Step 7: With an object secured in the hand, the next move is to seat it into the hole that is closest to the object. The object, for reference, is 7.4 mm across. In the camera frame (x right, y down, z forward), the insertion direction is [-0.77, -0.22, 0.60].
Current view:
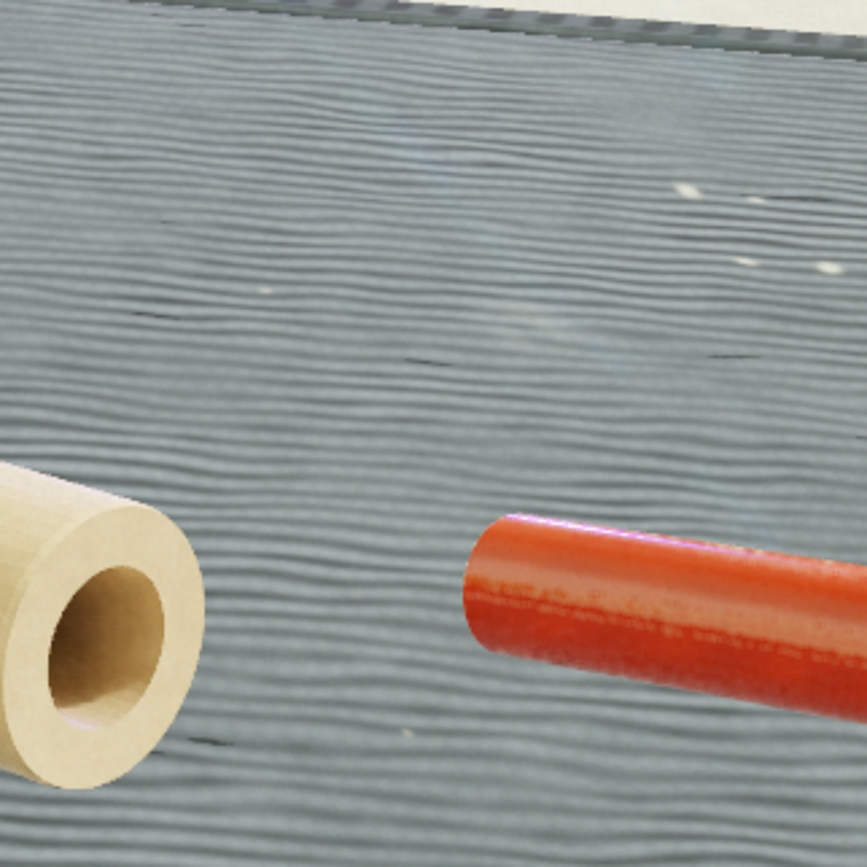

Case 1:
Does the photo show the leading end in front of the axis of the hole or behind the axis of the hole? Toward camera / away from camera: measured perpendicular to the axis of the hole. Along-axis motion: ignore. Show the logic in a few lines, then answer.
Leading end at (508, 583), hole at (107, 648)
Gap along the axis ≈ 21.8 mm
Pushed straight in, it lands at (196, 493)
Its miss has a component of 38.8 px away from the viewer
Scale that way ≈ 11.45 px/mm
Offset = 38.8 / 11.45 = 3.4 mm
Final answer: Behind

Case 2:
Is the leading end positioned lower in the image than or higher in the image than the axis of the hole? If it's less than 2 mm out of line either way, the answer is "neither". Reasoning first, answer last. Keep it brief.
Leading end at (508, 583), hole at (107, 648)
Gap along the axis ≈ 21.8 mm
Pushed straight in, it lands at (196, 493)
Its miss has a component of 174.4 px toward the top of the picture
Scale that way ≈ 17.96 px/mm
Offset = 174.4 / 17.96 = 9.7 mm
Final answer: Higher

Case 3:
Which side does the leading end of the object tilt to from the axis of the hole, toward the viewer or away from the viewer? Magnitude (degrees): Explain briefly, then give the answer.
If it were straight, the object would be seen about 57° from end-on
It's seen about 50° from end-on
Its back end leans 57 - 50 = 7° toward the viewer, so its leading end points away from the viewer
Final answer: 7 degrees away

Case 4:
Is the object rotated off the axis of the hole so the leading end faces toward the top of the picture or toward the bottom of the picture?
Down
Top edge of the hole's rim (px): (132, 567)
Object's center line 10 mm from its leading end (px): (659, 609)
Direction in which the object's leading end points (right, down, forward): [-0.71, -0.11, 0.70]
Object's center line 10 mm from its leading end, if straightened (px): (669, 630)
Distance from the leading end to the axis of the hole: 10.3 mm
